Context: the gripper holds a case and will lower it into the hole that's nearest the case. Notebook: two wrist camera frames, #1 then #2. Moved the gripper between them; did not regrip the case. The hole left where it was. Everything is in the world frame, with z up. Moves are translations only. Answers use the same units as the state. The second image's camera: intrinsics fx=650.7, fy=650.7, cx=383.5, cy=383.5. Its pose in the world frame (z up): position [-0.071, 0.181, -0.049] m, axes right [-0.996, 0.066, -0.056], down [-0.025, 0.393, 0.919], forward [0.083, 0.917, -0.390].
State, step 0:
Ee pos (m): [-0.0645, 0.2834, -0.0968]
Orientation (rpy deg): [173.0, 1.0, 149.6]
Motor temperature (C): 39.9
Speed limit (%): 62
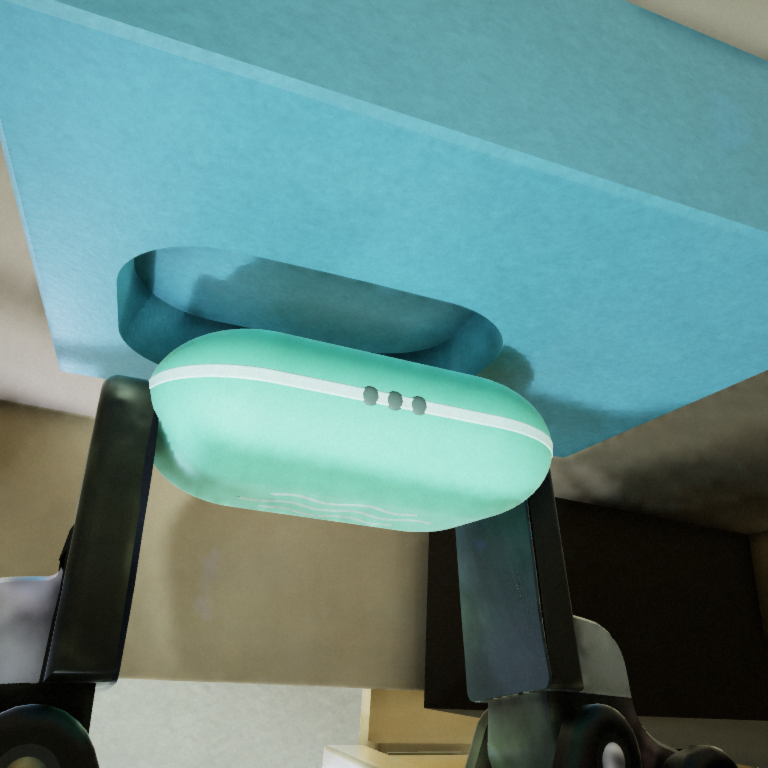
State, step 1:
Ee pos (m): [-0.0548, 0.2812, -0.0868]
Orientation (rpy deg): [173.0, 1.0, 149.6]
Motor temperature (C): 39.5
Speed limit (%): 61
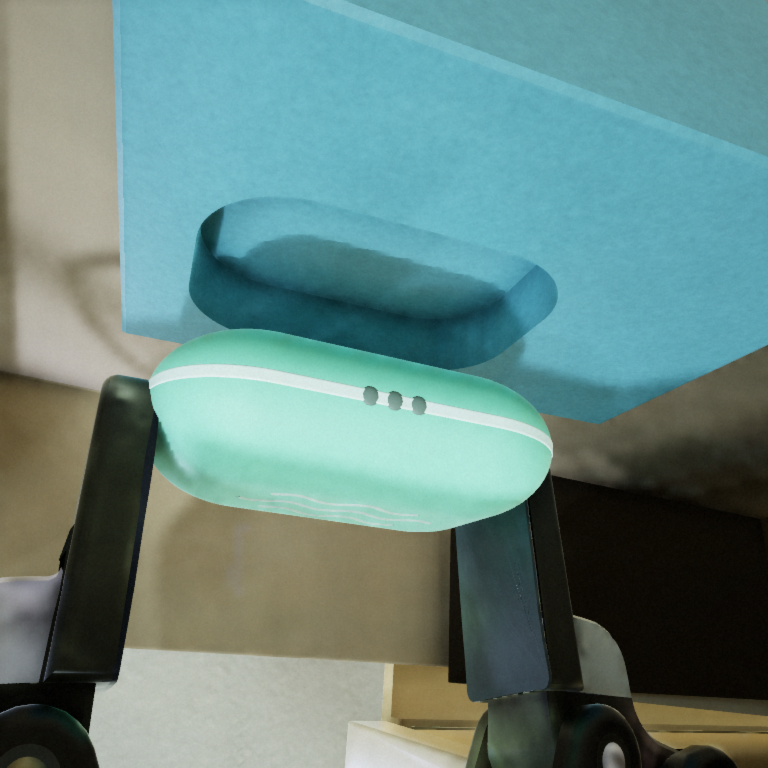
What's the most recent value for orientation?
[173.0, 1.0, 149.6]
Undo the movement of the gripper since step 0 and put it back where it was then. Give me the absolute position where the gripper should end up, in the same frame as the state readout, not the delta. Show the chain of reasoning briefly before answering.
Now at [-0.0548, 0.2812, -0.0868]
Move by [-0.0097, 0.0022, -0.0100]
x: -0.0548 - 0.0097 = -0.0645
y: 0.2812 + 0.0022 = 0.2834
z: -0.0868 - 0.0100 = -0.0968
Answer: [-0.0645, 0.2834, -0.0968]
